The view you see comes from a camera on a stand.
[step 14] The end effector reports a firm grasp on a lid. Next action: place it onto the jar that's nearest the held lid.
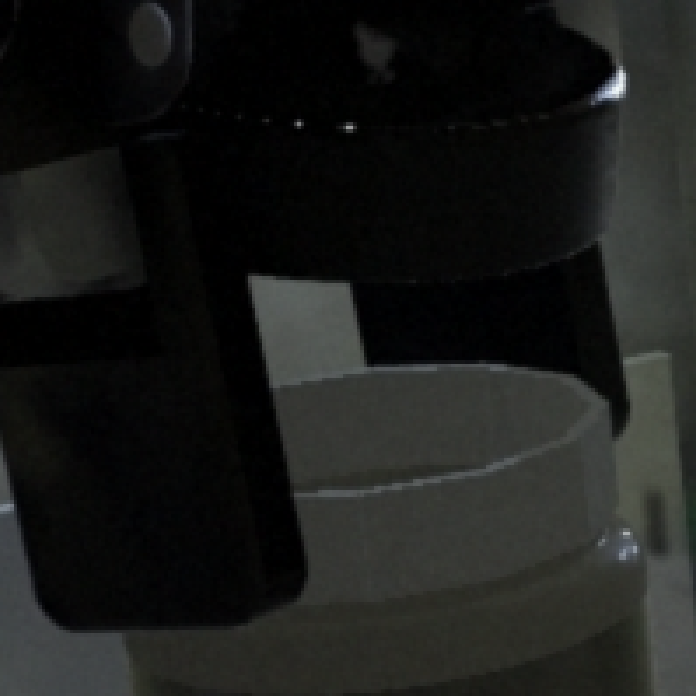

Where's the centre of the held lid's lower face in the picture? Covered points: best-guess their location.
(332, 195)

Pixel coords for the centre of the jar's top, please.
(366, 427)

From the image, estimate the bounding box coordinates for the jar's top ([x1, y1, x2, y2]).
[123, 363, 605, 498]

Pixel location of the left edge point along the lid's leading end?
(43, 183)

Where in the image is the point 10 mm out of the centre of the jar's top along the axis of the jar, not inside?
(351, 306)

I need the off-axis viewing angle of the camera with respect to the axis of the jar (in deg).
75

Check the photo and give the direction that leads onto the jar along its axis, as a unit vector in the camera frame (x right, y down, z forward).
[0.07, 0.96, 0.28]

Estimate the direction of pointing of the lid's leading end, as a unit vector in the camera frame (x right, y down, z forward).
[-0.10, 0.94, 0.34]

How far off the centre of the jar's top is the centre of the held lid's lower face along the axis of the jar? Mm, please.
19.1 mm

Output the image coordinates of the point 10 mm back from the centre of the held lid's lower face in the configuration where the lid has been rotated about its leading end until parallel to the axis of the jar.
(317, 70)

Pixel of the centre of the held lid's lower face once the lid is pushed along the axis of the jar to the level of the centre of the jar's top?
(360, 427)

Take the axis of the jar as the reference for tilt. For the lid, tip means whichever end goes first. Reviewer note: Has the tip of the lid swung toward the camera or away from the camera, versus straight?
The tip has swung 6° away from the camera.

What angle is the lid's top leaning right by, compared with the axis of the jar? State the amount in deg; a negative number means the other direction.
9

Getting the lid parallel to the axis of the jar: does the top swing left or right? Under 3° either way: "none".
left

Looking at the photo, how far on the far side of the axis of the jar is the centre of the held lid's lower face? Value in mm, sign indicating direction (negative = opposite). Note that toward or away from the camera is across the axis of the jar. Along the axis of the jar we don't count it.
0.1

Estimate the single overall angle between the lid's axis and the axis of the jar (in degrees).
11
